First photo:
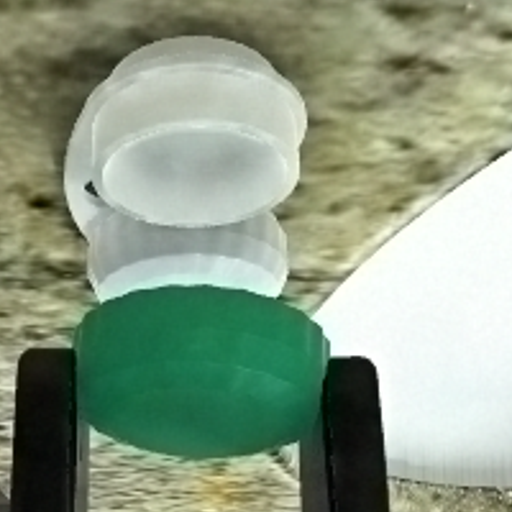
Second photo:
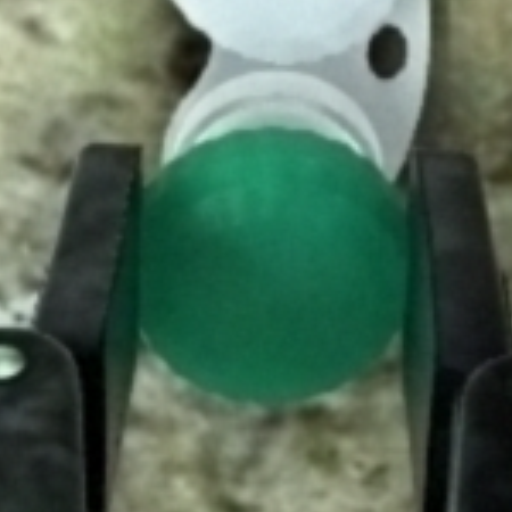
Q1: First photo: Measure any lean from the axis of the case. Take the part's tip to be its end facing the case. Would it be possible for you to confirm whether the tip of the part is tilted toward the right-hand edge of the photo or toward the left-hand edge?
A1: It is tilted toward the right-hand edge.
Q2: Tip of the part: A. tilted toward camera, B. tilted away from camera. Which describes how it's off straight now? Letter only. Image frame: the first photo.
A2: B
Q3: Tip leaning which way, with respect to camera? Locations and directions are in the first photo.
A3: Away from the camera.
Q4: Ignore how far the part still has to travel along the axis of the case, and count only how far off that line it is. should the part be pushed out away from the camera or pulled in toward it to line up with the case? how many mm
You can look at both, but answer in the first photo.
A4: pulled in toward the camera, 4.1 mm
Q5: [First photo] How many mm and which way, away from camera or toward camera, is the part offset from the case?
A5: 4.1 mm away from the camera.
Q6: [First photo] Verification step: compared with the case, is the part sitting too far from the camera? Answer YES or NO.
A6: YES
